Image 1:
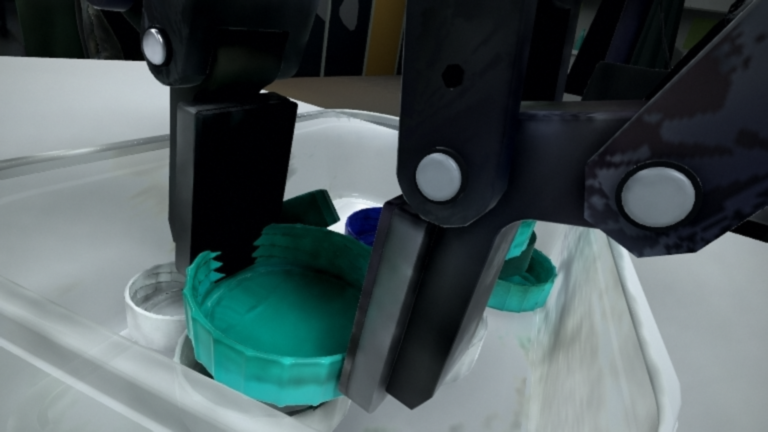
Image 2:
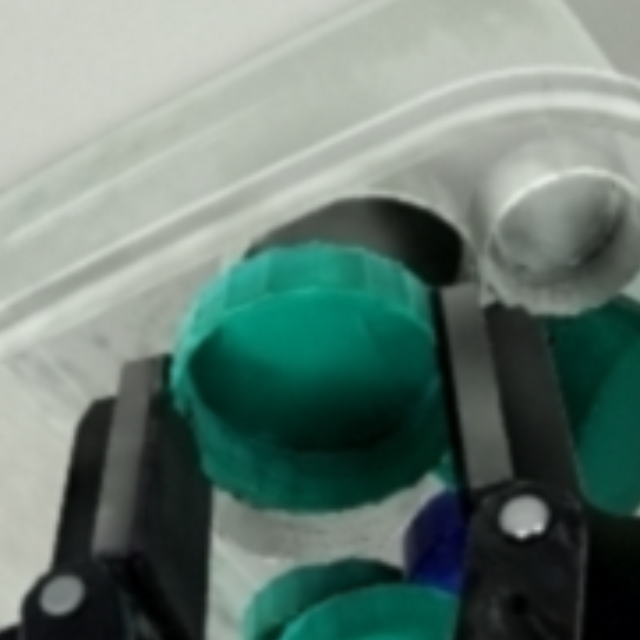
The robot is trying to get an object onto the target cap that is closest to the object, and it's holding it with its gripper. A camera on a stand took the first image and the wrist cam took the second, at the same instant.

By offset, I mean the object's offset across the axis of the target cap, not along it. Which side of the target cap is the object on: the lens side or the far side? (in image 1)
the lens side
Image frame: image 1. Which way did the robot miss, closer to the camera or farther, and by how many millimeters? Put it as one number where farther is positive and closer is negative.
-6.1 mm
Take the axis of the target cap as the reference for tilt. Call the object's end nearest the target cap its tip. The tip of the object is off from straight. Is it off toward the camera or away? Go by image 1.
away
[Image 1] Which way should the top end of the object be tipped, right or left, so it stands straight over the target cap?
It should be tipped left.
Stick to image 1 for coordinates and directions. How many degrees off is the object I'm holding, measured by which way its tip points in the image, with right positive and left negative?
-2.6°
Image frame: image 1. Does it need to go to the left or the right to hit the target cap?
left
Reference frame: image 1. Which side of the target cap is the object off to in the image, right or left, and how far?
Right, 4.1 mm
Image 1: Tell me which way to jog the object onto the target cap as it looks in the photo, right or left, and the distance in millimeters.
Left, 4.1 millimeters
